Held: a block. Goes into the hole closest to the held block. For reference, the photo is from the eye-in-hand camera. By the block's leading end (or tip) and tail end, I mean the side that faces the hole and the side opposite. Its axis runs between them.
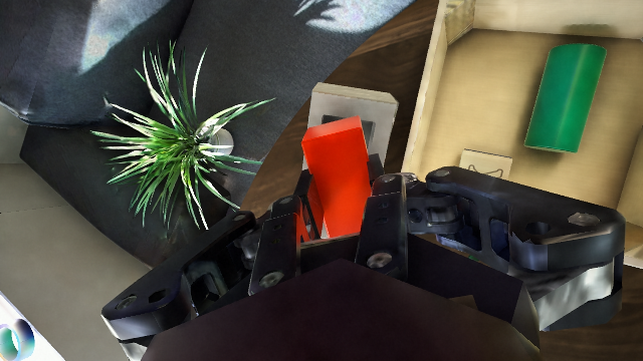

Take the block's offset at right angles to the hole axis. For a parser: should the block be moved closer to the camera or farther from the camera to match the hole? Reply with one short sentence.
It should be moved farther from the camera.

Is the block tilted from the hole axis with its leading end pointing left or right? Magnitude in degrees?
0 degrees

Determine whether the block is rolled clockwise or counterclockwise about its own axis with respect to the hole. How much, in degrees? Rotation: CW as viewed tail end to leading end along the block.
Counterclockwise, 23 degrees

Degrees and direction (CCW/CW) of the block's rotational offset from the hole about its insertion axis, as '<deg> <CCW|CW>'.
23 CCW

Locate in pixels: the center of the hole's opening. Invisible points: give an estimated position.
(340, 168)

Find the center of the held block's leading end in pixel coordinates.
(345, 172)

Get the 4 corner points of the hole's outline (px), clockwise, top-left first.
(322, 114), (376, 122), (357, 217), (308, 209)

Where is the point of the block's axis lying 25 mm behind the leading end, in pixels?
(344, 189)

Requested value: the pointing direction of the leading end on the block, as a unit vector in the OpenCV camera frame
[0.08, -0.36, 0.93]

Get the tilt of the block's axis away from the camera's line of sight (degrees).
20 degrees

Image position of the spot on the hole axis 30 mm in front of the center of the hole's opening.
(339, 188)

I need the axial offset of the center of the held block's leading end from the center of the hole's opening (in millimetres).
11 mm

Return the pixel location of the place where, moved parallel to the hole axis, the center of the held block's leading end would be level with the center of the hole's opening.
(345, 165)
